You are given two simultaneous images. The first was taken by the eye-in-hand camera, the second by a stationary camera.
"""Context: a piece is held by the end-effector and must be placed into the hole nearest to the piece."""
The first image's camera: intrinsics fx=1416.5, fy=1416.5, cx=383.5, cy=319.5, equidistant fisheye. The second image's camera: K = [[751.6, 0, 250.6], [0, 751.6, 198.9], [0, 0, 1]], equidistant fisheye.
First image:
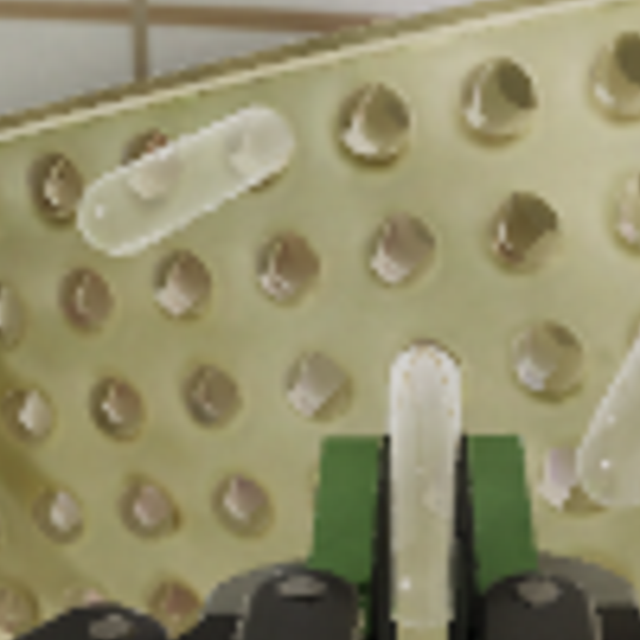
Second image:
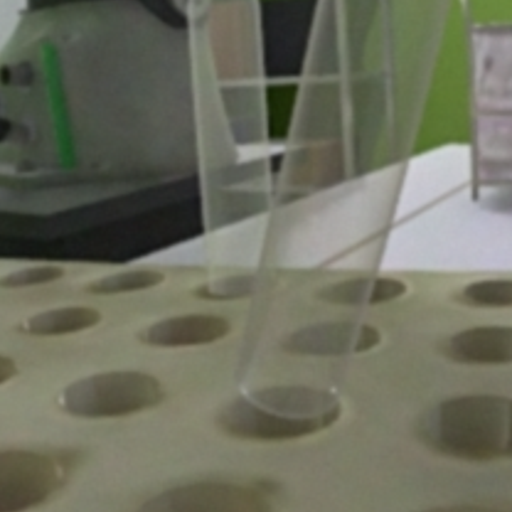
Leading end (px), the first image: [424, 377]
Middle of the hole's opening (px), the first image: [427, 372]
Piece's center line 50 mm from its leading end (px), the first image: [422, 520]
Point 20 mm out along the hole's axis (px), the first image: [387, 418]
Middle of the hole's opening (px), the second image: [284, 410]
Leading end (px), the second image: [286, 387]
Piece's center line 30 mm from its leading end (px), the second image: [357, 111]
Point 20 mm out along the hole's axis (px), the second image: [273, 227]
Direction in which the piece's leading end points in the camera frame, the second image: [-0.20, 0.92, 0.34]
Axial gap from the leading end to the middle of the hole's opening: 2.7 mm
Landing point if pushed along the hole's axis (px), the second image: [287, 410]
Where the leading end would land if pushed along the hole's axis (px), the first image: [429, 372]
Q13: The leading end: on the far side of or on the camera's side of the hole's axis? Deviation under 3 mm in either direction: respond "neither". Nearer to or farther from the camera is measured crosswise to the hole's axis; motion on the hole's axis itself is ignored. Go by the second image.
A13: neither
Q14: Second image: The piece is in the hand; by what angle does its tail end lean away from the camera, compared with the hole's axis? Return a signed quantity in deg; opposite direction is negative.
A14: -10
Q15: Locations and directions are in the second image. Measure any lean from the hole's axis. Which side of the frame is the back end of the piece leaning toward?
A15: Right
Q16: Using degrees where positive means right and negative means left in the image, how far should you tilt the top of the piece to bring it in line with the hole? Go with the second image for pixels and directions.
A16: -15°
